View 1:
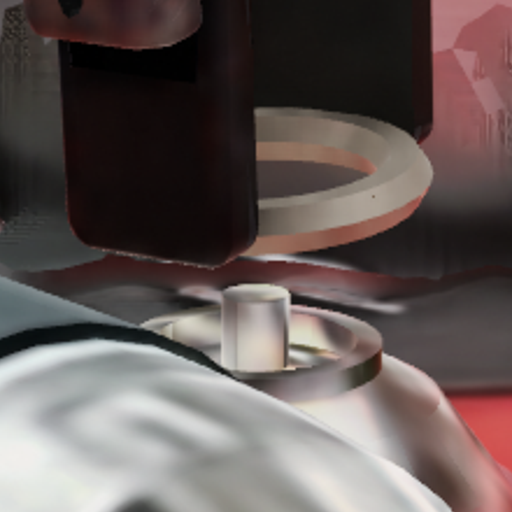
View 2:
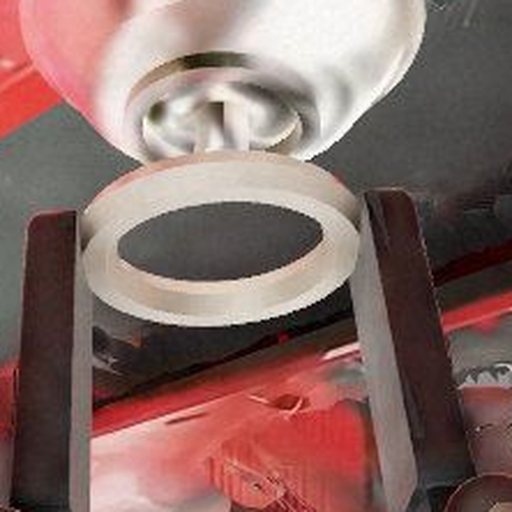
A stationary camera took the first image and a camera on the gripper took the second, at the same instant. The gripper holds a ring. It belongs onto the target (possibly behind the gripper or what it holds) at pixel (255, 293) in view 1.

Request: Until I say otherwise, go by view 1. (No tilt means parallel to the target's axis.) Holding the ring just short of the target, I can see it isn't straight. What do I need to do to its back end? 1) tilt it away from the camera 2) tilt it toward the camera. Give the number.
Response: 1

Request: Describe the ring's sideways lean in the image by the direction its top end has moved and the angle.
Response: Left, 3°

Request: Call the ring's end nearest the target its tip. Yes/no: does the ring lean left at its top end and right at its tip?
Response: yes
